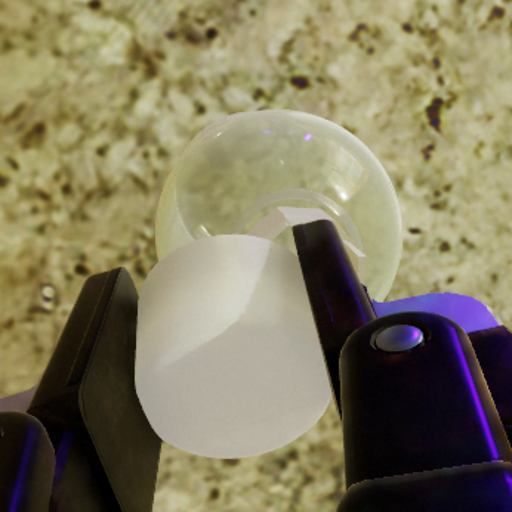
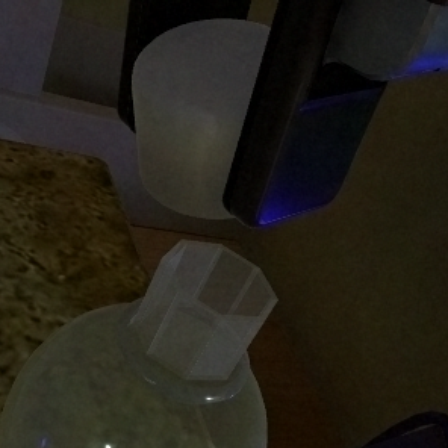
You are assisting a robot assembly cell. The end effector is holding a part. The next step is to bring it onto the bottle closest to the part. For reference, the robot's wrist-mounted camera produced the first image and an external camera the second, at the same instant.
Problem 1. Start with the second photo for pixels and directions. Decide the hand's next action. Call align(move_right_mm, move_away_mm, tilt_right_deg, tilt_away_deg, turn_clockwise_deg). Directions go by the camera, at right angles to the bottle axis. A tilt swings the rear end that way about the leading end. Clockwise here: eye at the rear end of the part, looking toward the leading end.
align(9.9, -10.3, 19, 18, 0)
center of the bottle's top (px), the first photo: (306,277)
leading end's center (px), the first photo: (228,305)
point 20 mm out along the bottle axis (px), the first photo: (325,308)
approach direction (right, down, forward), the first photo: [-0.10, -0.14, 0.99]
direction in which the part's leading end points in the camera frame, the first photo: [-0.10, -0.56, 0.82]
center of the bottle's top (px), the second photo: (221,279)
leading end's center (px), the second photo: (218,164)
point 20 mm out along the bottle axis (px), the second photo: (273,185)
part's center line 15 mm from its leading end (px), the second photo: (219,86)
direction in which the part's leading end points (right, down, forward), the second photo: [0.05, 0.56, 0.83]
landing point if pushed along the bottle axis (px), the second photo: (187,228)
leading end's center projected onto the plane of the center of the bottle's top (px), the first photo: (226,284)

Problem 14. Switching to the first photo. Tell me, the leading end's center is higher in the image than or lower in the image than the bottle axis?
lower

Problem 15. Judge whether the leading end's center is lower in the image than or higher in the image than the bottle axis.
lower

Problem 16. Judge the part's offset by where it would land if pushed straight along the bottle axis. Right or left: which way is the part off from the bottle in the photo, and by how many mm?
Left, 14 mm

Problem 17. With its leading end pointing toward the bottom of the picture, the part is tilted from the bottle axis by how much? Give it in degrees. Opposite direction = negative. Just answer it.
-26

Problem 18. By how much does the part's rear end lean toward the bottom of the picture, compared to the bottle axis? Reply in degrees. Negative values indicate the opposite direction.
+26
